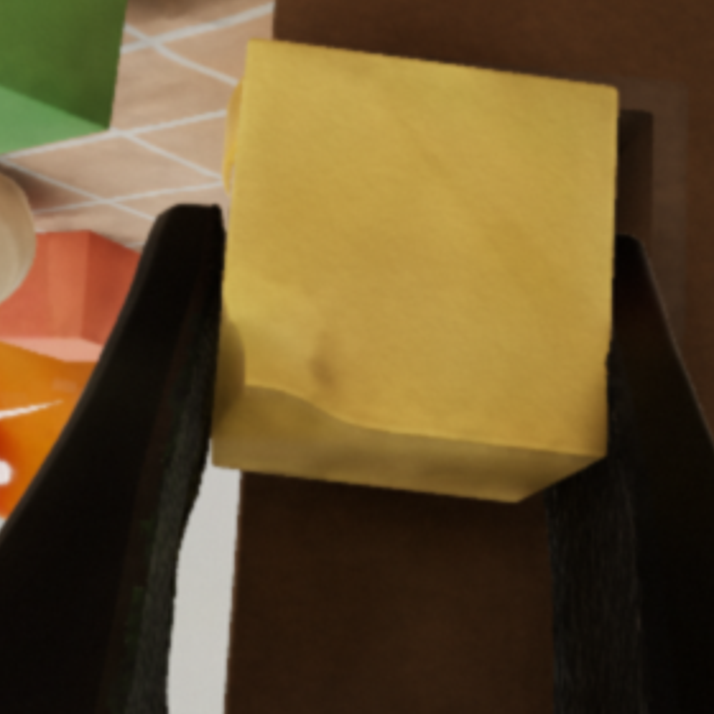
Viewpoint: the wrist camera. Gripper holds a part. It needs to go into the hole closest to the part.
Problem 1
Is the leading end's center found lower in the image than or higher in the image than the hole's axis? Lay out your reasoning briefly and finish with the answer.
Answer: Leading end at x=376, y=334, hole at x=497, y=246
Gap along the axis ≈ 4.6 mm
Pushed straight in, it lands at x=372, y=341
Its miss has a component of 96.5 px down in the image
Scale that way ≈ 8.4 px/mm
Offset = 96.5 / 8.4 = 11.5 mm
=> Lower
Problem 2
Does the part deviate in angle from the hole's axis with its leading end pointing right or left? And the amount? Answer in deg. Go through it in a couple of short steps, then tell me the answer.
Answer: Leading end at x=376, y=334
30 mm back along its center line: x=421, y=253
If it were straight, that would be at x=408, y=273
The difference has a component of 13.3 px right
At about 10.99 px/mm, that's 13.3 / 10.99 = 1.2 mm
Its rear end leans asin(1.2 / 30) = 2° that way, so its leading end points left
=> Left, 2 degrees
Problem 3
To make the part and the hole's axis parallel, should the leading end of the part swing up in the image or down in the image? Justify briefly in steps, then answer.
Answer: Leading end at x=376, y=334
30 mm back along its center line: x=421, y=253
If it were straight, that would be at x=408, y=273
The difference has a component of 20.5 px up in the image
At about 10.76 px/mm, that's 20.5 / 10.76 = 1.9 mm
Its rear end leans asin(1.9 / 30) = 4° that way, so its leading end points down in the image
=> Up
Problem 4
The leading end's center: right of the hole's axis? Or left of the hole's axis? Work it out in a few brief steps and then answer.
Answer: Leading end at x=376, y=334, hole at x=497, y=246
Gap along the axis ≈ 4.6 mm
Pushed straight in, it lands at x=372, y=341
Its miss has a component of 126.5 px left
Scale that way ≈ 8.54 px/mm
Offset = 126.5 / 8.54 = 14.8 mm
=> Left
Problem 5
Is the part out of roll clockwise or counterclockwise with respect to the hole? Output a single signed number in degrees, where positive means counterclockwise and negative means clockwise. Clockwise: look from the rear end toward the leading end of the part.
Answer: -1
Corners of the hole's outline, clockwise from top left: x=351, y=83, x=653, y=106, x=647, y=414, x=332, y=392
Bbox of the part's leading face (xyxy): [209, 171, 531, 503]
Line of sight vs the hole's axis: 18 degrees
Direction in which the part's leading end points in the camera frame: [-0.08, 0.23, 0.97]
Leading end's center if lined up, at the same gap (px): x=504, y=236
